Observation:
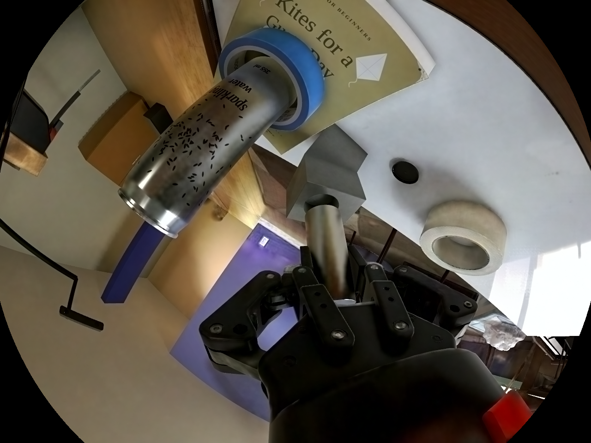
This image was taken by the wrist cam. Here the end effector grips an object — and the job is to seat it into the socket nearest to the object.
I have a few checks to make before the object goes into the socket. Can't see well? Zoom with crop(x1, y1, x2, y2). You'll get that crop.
crop(260, 130, 440, 310)
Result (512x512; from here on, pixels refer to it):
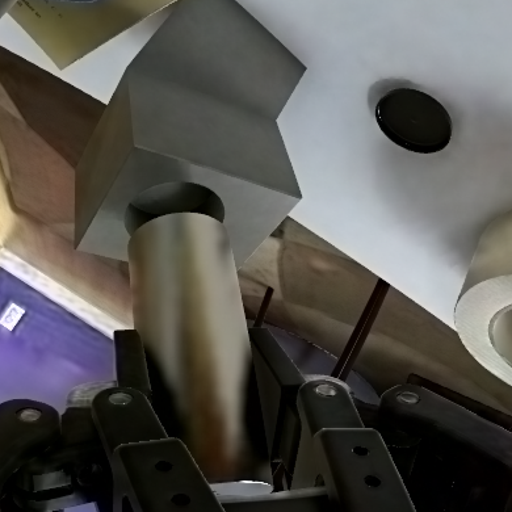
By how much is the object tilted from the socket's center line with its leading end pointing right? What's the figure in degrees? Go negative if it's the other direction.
-0.7
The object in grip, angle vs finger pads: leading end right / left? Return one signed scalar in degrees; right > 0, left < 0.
-1.3
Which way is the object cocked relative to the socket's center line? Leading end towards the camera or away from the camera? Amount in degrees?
Towards, 2.9 deg
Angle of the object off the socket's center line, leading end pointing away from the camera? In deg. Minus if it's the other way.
-2.9
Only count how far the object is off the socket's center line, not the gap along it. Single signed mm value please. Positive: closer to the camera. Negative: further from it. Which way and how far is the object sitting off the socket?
7
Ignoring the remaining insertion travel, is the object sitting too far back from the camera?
No.
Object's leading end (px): (178, 245)
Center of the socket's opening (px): (174, 218)
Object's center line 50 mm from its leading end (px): (198, 397)
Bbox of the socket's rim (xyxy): [124, 181, 224, 250]
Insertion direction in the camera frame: [-0.02, -0.78, 0.62]
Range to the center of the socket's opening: 20.2 cm
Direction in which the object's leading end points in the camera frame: [-0.04, -0.81, 0.58]
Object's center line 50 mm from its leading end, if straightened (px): (196, 393)
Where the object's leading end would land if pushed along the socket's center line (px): (173, 203)
